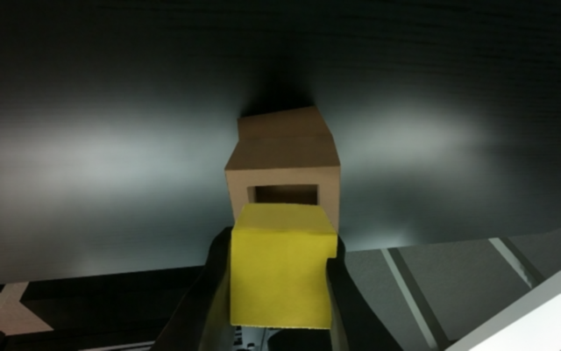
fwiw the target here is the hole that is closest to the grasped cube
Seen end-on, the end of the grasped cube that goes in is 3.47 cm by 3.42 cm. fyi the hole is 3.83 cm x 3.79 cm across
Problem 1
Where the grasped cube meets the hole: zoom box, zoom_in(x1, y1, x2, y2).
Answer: zoom_in(190, 70, 430, 310)
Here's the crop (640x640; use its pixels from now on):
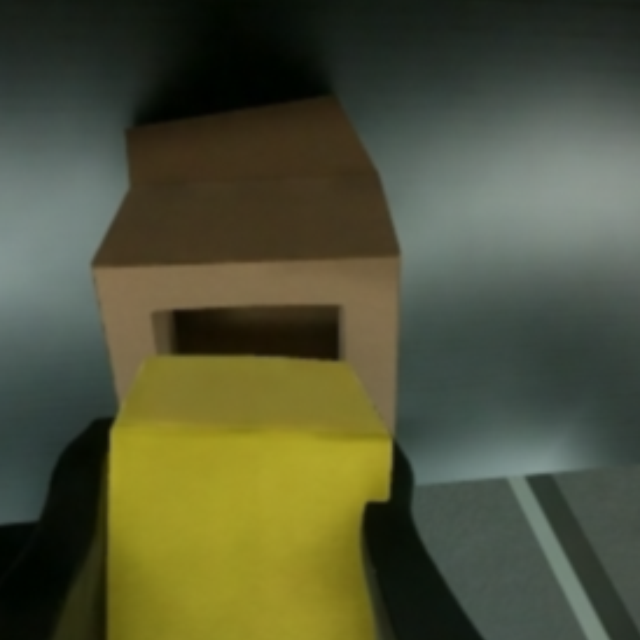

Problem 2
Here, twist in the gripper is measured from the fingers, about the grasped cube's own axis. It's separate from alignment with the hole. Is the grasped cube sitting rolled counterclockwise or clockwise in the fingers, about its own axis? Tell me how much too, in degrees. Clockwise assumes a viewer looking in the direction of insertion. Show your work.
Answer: Across its leading end, its midline runs from [143, 449] to [346, 456]
Square in the fingers, that would run from [144, 458] to [346, 448]
So it's rolled about 5° clockwise
=> Clockwise, 5 degrees

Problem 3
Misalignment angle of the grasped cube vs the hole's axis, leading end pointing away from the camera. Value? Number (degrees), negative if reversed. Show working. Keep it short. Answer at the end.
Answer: If it were straight, the grasped cube would be seen about 43° from end-on
It's seen about 22° from end-on
Its rear end leans 43 - 22 = 21° closer to the camera, so its leading end points farther from the camera
=> 21

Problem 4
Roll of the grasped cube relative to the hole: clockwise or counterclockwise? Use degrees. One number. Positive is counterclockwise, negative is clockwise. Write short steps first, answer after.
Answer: Across its leading end, its midline runs from [143, 449] to [346, 456]
Matched to the hole, that would run from [144, 458] to [346, 448]
So it's rolled about 5° clockwise
=> -5

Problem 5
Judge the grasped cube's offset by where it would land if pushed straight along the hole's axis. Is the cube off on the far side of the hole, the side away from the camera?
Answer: No

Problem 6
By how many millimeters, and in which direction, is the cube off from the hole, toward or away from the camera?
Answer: 6.8 mm toward the camera
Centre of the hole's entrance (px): [252, 384]
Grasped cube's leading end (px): [244, 453]
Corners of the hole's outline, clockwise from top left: [148, 309], [344, 302], [345, 451], [171, 454]
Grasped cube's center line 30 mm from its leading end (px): [240, 543]
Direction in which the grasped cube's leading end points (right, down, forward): [0.02, -0.16, 0.99]
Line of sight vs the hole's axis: 38 degrees

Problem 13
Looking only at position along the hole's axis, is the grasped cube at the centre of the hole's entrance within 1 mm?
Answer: No
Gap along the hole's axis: 27.7 mm
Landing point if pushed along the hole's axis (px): [252, 357]
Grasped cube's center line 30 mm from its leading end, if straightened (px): [232, 610]
